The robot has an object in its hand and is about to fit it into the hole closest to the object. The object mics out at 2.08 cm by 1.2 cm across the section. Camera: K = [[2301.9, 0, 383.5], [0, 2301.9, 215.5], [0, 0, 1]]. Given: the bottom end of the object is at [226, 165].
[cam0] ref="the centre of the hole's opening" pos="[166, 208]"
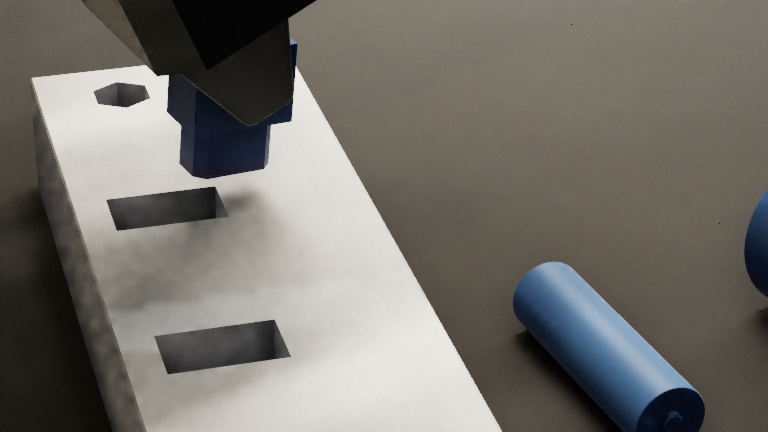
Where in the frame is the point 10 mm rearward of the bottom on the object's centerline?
[229, 118]
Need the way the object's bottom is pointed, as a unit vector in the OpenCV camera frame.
[-0.09, 0.88, 0.47]
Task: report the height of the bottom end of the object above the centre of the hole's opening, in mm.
6.2
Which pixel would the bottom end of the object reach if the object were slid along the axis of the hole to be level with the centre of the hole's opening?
[227, 193]
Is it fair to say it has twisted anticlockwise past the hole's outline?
Yes
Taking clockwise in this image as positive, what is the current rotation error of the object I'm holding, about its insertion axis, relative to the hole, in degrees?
-14.8°
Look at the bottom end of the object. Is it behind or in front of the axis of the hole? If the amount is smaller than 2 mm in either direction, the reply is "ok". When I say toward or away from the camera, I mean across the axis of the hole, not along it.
Behind
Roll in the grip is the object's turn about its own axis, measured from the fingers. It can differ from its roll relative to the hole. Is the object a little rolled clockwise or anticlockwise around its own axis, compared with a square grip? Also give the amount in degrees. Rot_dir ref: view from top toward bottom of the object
0.9° anticlockwise
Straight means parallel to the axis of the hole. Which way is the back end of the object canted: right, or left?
It's canted right.
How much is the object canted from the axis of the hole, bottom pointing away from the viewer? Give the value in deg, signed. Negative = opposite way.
-0.5
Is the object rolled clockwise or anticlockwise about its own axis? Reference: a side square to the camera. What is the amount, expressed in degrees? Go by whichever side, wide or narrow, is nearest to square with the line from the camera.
28.4° anticlockwise
